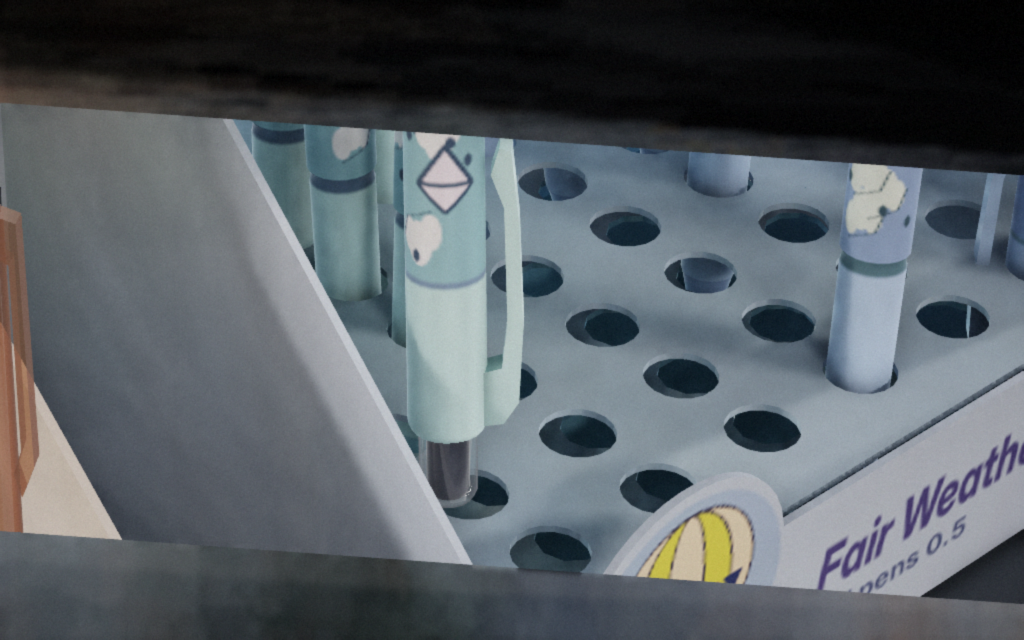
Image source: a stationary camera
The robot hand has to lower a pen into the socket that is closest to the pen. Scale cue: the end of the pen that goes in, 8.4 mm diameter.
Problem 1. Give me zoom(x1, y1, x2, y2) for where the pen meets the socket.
zoom(320, 310, 650, 640)
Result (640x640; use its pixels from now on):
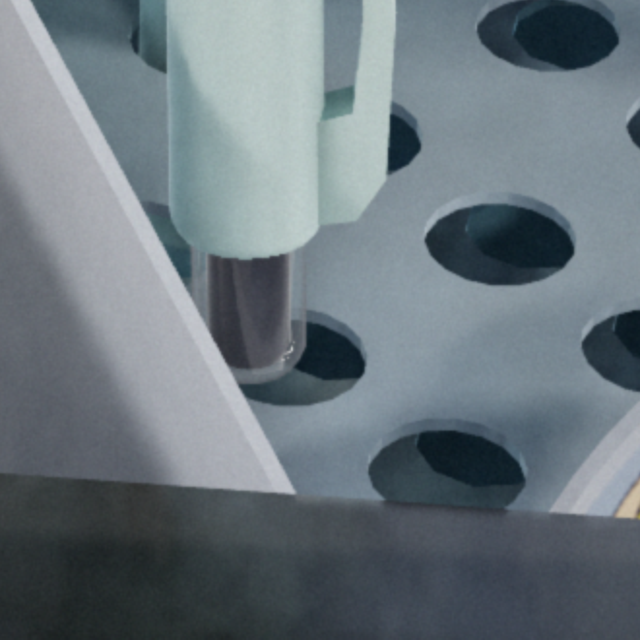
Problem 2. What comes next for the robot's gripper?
Swing the pen's back end 8.2° toward the camera, pivoting on its lower end. Shift the pen 2.9 mm right and 3.3 mm away from the camera. Then push it straight in.
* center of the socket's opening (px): (288, 357)
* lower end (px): (249, 362)
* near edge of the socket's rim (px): (287, 409)
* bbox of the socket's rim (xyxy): [210, 307, 366, 408]
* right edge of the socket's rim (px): (367, 359)
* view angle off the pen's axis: 58.1°
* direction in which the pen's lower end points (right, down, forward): [0.00, 0.88, 0.48]
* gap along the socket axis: 2.2 mm
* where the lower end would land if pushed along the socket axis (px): (249, 385)
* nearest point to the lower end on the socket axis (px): (289, 334)
